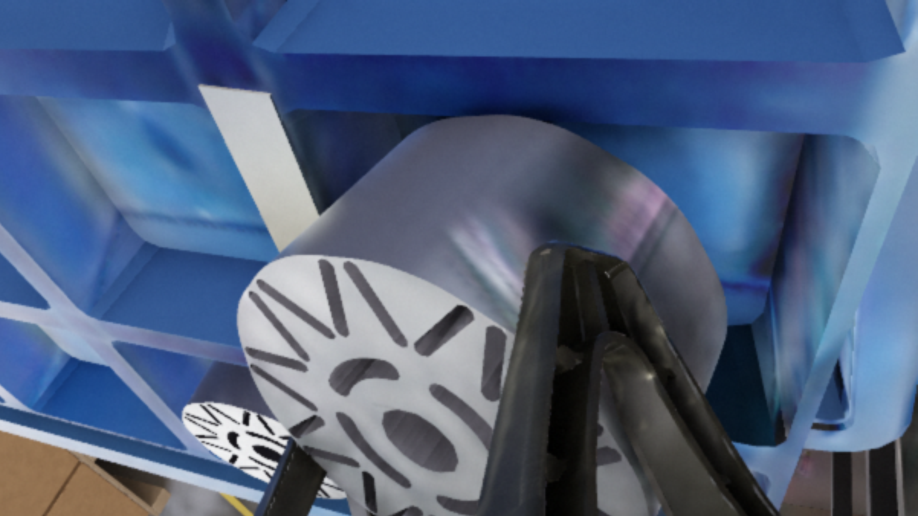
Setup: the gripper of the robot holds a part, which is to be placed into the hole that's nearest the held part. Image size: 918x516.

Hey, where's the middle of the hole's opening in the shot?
[554, 297]
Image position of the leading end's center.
[526, 287]
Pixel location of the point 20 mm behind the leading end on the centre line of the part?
[479, 356]
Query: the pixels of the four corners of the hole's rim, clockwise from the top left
[270, 106], [893, 135], [783, 452], [390, 376]
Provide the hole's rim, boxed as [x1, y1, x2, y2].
[270, 106, 893, 452]
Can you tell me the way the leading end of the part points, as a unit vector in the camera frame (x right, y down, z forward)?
[0.51, -0.60, 0.61]
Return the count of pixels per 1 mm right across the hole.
4.5
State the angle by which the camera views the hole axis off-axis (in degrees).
54
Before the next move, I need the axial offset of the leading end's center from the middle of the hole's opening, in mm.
13.1
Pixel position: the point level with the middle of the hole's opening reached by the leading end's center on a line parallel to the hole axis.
[542, 238]
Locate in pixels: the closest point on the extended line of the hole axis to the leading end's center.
[541, 345]
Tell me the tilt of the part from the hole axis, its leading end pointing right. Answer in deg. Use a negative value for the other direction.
+12
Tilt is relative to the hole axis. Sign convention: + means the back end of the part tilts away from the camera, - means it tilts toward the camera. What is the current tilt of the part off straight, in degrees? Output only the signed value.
-7
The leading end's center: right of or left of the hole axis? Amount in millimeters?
6.1 mm left
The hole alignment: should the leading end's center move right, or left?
Right
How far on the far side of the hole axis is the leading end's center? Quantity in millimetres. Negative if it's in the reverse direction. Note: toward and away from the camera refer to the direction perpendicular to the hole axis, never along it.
-18.4
